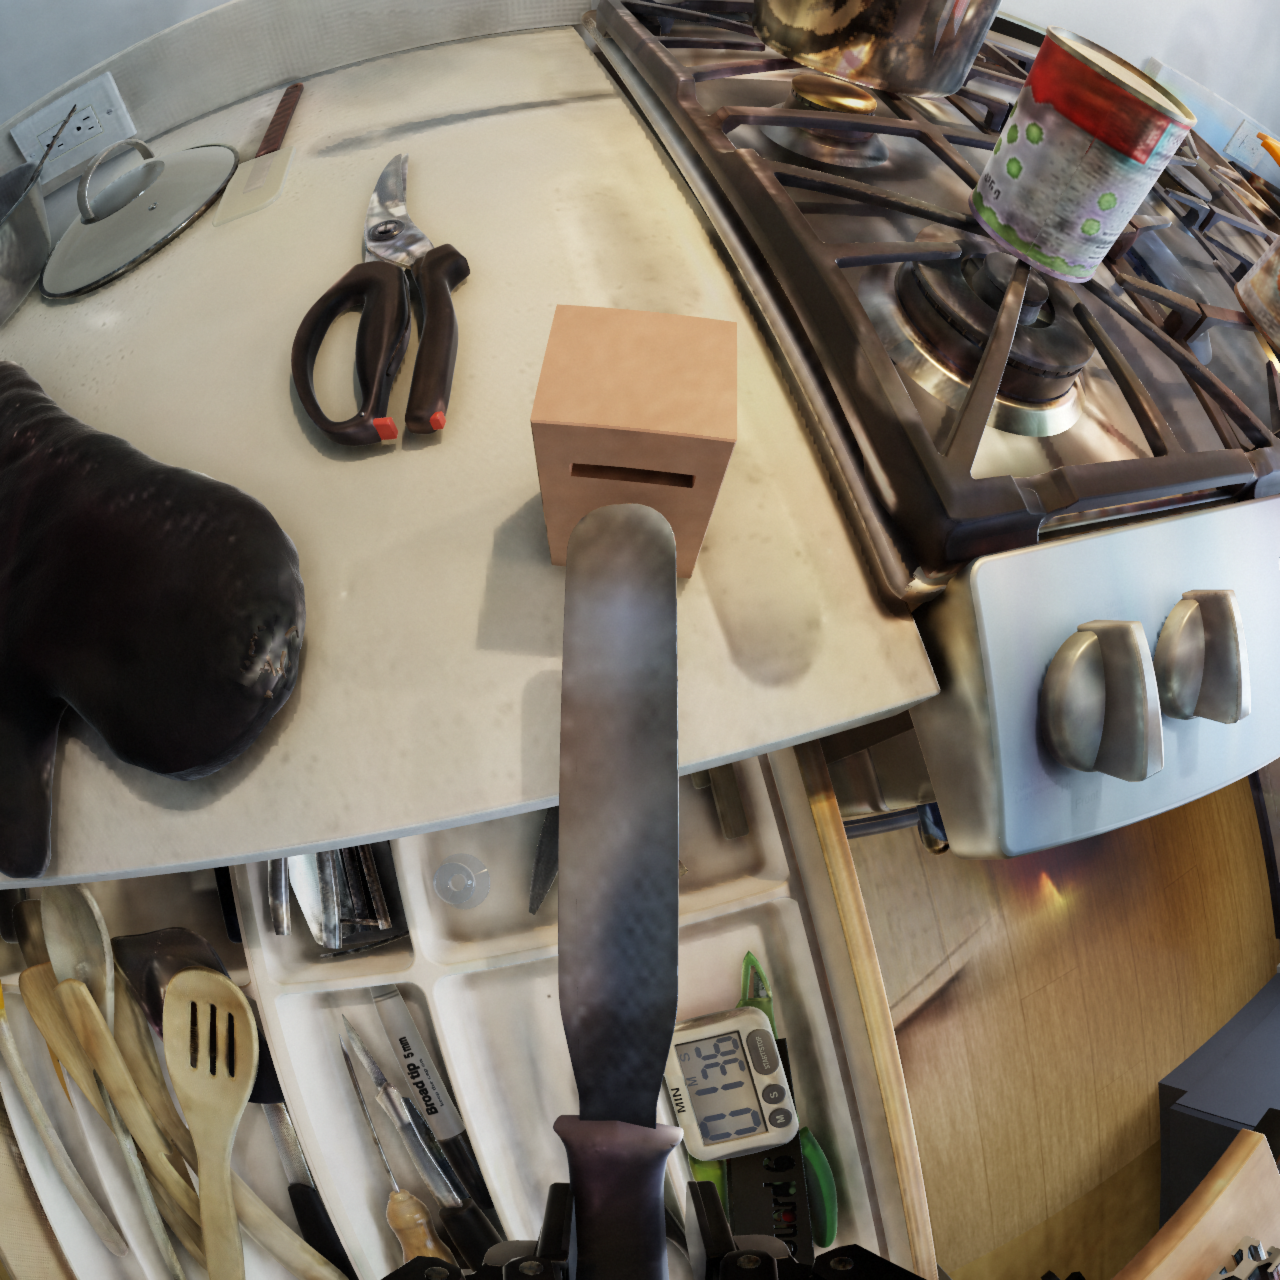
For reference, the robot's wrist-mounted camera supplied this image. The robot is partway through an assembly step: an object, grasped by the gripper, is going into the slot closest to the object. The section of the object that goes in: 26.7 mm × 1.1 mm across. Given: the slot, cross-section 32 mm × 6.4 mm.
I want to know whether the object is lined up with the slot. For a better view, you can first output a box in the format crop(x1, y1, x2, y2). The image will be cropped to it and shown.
crop(370, 340, 910, 880)
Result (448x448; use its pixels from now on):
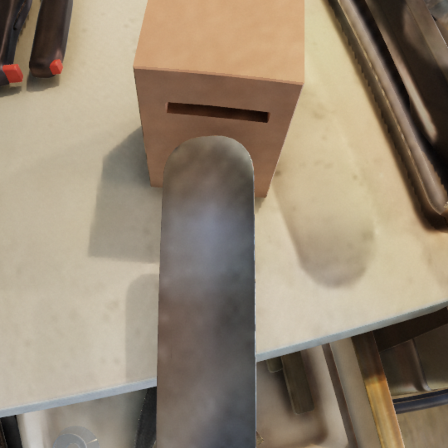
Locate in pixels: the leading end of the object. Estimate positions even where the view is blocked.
[207, 136]
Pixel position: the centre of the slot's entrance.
[217, 112]
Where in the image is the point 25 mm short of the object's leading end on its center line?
[207, 219]
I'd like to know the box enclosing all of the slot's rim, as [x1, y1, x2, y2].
[165, 101, 270, 122]
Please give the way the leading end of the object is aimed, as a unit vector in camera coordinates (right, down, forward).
[-0.01, -0.98, 0.18]
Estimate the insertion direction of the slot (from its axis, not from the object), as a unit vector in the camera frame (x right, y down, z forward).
[0.08, -0.95, 0.31]
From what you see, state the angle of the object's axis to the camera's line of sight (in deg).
68
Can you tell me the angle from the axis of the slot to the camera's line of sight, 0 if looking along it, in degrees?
57
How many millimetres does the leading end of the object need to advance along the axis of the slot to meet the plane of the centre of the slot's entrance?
10.5 mm
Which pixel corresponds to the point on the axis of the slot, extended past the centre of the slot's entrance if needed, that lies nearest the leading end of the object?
[214, 141]
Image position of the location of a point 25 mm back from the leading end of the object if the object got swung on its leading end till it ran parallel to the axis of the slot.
[198, 215]
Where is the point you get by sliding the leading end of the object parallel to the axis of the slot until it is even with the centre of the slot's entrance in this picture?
[210, 106]
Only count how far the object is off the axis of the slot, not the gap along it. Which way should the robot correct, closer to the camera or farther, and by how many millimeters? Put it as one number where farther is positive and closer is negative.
+2.5 mm
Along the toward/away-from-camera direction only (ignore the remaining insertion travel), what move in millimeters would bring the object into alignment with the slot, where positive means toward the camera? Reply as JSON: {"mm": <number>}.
{"mm": -2.5}
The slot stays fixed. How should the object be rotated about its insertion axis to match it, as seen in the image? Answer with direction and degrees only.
clockwise 14 degrees
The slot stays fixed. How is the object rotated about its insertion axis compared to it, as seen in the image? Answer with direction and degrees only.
counterclockwise 14 degrees
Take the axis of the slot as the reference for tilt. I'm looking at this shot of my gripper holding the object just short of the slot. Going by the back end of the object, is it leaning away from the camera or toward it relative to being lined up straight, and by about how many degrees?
Away from the camera, 8°
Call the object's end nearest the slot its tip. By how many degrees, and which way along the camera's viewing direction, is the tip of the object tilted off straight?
8° toward the camera
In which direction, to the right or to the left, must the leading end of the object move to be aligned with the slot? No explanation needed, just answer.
Right
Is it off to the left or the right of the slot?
left
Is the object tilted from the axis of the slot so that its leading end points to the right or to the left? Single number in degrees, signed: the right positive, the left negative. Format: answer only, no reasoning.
-6
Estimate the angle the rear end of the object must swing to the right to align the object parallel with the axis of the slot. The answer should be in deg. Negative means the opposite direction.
-6
